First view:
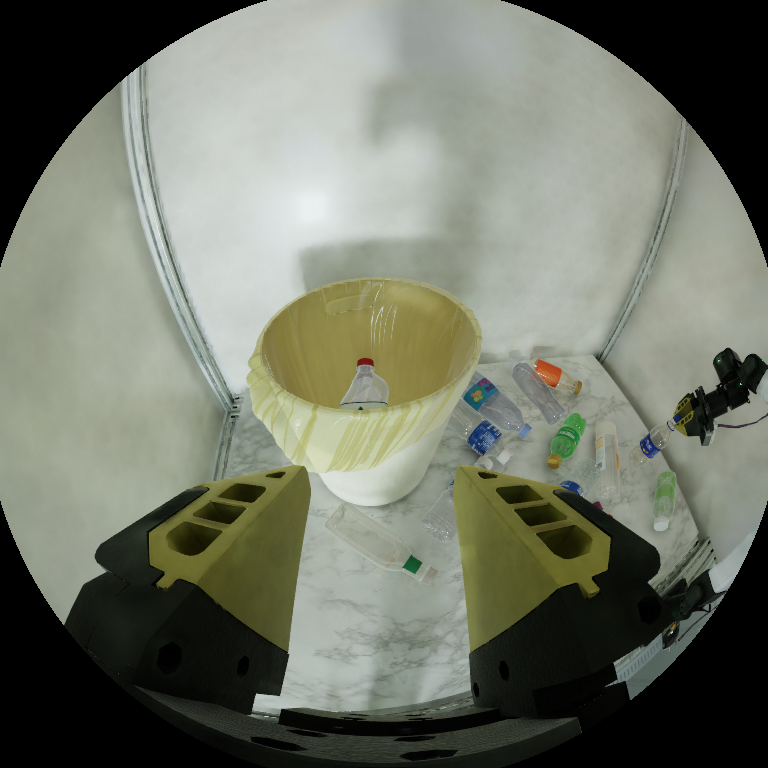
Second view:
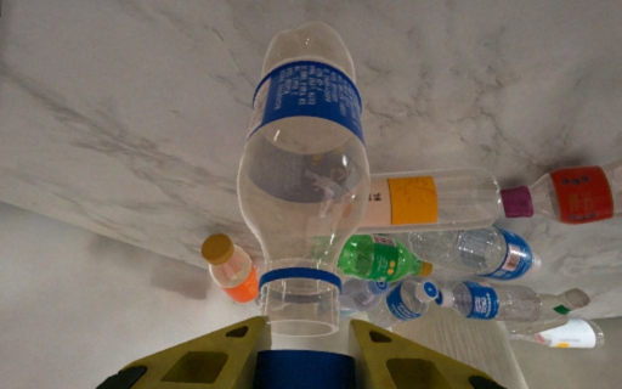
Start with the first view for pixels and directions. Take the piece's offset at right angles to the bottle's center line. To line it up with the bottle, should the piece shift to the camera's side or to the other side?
the camera's side

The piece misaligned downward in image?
Yes
